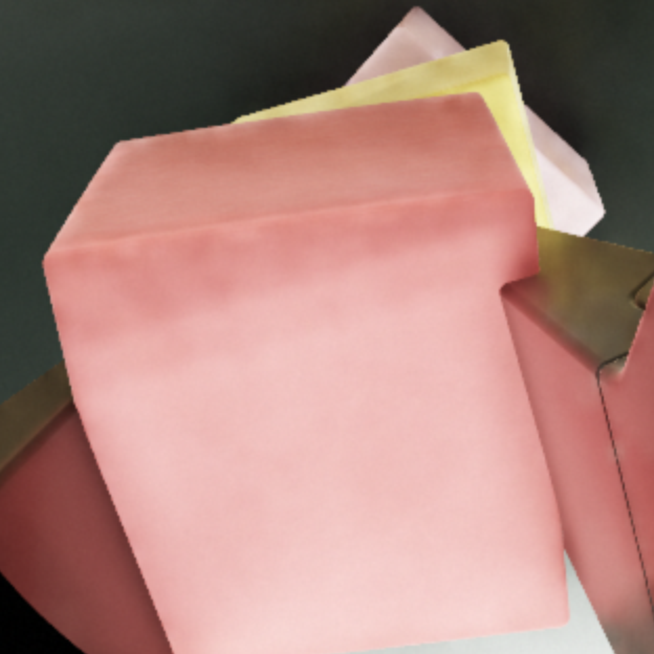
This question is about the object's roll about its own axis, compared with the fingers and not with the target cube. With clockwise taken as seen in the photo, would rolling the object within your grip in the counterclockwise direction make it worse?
No
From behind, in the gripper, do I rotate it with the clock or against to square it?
against
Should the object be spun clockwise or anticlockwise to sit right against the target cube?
anticlockwise
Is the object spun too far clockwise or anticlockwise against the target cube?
clockwise
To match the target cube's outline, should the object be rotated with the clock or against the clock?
against
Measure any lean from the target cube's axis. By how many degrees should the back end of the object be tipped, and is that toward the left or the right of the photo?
8°, toward the left.
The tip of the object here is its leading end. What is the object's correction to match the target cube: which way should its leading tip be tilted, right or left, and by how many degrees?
Right, 8 degrees
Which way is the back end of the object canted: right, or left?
It's canted right.
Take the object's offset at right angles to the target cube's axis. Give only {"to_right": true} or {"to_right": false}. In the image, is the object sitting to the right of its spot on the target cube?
{"to_right": false}
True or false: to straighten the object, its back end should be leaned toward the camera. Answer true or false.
true
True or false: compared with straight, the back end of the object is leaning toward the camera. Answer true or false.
false
